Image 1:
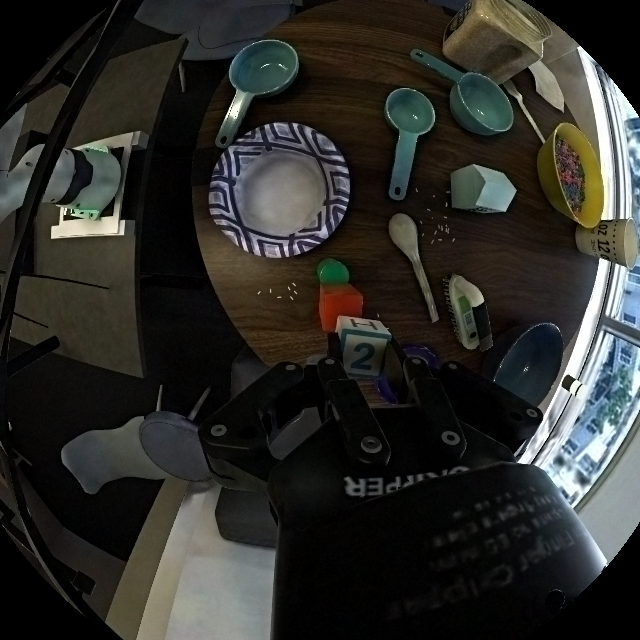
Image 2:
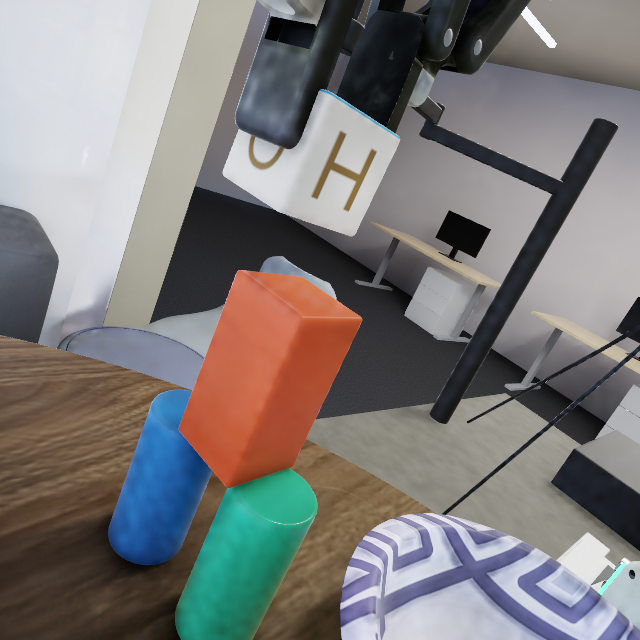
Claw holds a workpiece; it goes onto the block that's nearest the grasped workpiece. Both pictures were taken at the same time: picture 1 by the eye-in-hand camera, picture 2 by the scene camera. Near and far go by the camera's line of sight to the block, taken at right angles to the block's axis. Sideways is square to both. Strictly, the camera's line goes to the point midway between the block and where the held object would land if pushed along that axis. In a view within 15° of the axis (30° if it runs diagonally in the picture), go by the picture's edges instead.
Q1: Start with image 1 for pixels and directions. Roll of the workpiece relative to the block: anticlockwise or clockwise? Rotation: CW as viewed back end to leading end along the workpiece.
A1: Clockwise

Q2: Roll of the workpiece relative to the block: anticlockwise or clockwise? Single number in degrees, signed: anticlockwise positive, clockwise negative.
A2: -6

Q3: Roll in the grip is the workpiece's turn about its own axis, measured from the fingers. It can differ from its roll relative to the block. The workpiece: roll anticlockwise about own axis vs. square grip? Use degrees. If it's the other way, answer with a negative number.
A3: -6

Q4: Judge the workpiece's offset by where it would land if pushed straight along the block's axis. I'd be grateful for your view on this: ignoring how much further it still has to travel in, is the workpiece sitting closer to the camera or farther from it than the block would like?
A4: farther

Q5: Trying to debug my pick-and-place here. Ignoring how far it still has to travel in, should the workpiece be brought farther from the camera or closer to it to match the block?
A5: Closer
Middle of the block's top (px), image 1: [343, 313]
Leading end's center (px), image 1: [355, 338]
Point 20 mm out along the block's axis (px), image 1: [347, 321]
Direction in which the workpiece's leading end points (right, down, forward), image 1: [-0.02, -0.28, 0.96]
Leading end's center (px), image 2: [288, 207]
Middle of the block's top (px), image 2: [302, 293]
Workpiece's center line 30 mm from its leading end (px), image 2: [332, 104]
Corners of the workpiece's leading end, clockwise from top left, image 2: [219, 174], [295, 202], [355, 238], [278, 212]
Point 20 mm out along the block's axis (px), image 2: [328, 232]
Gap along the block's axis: 21.8 mm
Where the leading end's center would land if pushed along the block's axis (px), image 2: [261, 274]
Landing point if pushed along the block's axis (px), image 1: [350, 328]
